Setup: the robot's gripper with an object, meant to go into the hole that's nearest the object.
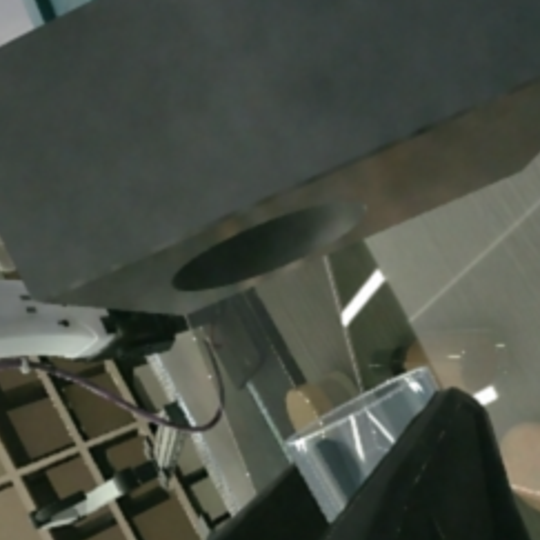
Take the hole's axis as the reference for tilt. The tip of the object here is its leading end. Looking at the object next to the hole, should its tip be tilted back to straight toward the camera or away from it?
Its tip should be tilted back toward the camera.
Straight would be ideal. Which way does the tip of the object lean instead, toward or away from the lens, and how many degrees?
Away from the lens, 3.2°
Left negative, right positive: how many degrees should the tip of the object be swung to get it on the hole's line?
6.1°
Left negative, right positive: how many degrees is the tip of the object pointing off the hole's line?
-6.1°
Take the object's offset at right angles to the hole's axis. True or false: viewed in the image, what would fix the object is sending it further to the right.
False
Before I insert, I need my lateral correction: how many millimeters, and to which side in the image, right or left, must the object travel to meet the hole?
4.2 mm, left
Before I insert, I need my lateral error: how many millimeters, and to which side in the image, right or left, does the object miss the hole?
4.2 mm, right
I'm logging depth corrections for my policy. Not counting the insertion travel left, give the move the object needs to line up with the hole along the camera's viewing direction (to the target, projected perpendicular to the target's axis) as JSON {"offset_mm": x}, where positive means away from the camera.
{"offset_mm": -10.3}
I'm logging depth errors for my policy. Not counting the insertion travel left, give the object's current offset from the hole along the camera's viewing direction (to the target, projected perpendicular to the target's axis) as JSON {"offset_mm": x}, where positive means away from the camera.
{"offset_mm": 10.3}
